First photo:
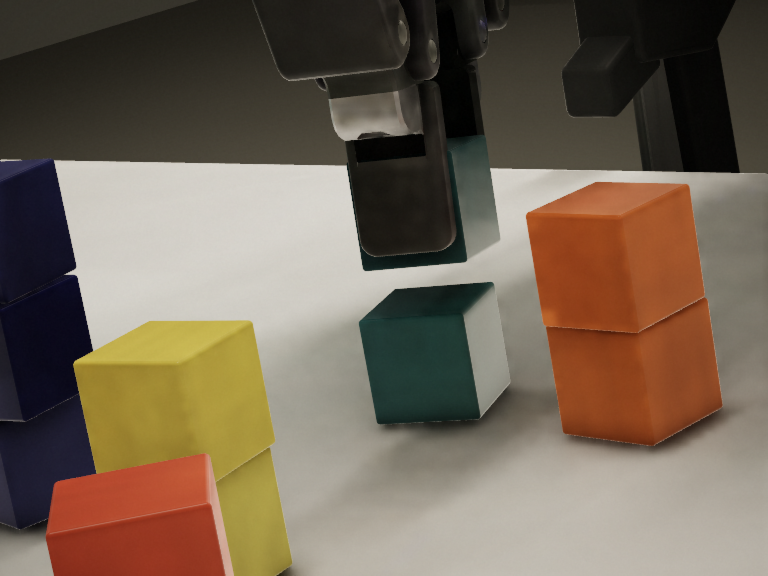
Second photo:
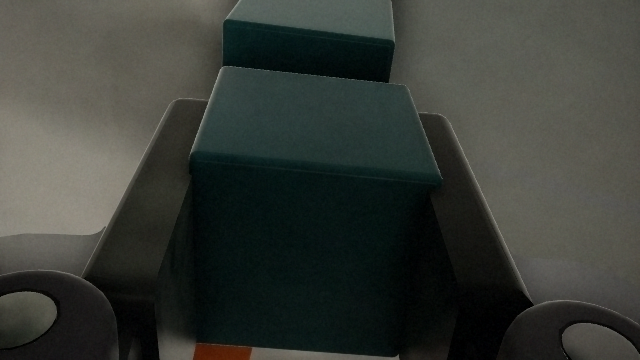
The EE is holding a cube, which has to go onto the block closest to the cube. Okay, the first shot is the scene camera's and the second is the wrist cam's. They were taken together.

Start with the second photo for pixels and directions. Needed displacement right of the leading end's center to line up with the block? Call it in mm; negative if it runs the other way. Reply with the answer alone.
-2.2
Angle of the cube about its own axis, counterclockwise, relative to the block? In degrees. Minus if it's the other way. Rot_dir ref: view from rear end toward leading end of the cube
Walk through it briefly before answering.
Across its leading end, its midline runs from (217, 148) to (392, 165)
Matched to the block, that would run from (217, 149) to (392, 164)
So it's rolled about 1° clockwise
So: -1
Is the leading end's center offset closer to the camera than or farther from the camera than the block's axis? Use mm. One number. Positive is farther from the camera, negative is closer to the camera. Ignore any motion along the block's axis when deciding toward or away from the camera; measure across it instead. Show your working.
The second photo: leading end at (305, 157), block at (301, 110)
The first photo: leading end at (432, 256), block at (426, 300)
Let g be the gap along the axis, d the offset away from the second photo's camera, and s the offset to the right in the second photo
s ≈ 2.2 mm
In the second photo it looks 6.3 mm out along the axis: 0.42 g + 0.91 d - 0.03 s = 6.3
In the first photo it looks 9.7 mm out along the axis: 0.97 g - 0.12 d + 0.23 s = 9.7
Solving: g = 9.8 mm, d = 2.5 mm
So: +2.5
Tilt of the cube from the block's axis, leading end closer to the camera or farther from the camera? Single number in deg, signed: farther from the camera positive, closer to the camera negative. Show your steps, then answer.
If it were straight, the cube would be seen about 29° from end-on
It's seen about 28° from end-on
Its rear end leans 29 - 28 = 1° closer to the camera, so its leading end points farther from the camera
So: +1
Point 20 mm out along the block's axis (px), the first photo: (412, 217)
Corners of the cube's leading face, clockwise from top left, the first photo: (362, 272), (401, 250), (502, 241), (466, 263)
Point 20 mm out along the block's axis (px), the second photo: (284, 175)
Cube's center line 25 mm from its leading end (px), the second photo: (304, 266)
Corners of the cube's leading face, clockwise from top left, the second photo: (220, 63), (409, 83), (378, 236), (214, 222)
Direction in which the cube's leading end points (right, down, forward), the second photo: [-0.02, -0.51, 0.86]
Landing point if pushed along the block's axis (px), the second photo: (311, 127)
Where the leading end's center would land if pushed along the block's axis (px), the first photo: (439, 297)
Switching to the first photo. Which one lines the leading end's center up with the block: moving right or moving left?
Left
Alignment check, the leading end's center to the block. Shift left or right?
Left
